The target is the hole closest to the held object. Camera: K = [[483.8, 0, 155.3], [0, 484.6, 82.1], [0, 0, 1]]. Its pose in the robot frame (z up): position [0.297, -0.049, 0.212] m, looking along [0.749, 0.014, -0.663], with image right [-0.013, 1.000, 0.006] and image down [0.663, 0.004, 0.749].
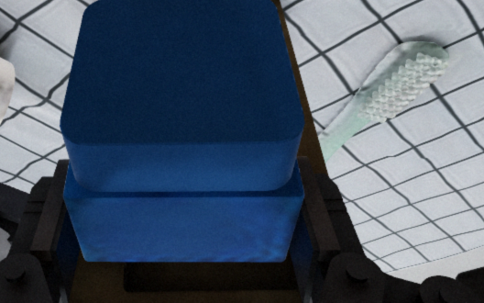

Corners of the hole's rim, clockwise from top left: (128, 129), (286, 126), (323, 289), (122, 292)
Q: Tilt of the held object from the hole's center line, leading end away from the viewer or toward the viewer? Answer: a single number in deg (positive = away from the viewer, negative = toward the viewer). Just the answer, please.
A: -3
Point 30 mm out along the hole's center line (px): (220, 157)
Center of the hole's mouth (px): (214, 199)
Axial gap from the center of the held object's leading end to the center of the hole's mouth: 18.4 mm
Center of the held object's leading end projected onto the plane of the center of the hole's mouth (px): (181, 201)
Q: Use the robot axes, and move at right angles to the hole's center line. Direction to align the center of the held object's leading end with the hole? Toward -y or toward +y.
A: +y
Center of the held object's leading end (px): (182, 176)
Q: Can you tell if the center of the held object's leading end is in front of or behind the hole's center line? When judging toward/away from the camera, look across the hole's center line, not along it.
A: In front
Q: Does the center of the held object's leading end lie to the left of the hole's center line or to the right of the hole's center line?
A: Left
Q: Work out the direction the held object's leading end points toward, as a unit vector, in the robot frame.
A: [1.00, 0.06, 0.06]
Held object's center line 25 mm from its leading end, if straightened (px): (183, 135)
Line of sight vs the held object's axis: 34°
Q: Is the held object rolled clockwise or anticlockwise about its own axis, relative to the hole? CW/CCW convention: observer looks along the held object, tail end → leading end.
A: Clockwise
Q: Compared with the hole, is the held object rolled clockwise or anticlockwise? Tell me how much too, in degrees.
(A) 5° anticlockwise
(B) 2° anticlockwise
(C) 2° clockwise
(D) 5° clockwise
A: C
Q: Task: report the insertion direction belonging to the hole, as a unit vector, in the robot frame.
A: [1.00, 0.04, 0.00]
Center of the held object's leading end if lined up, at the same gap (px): (217, 174)
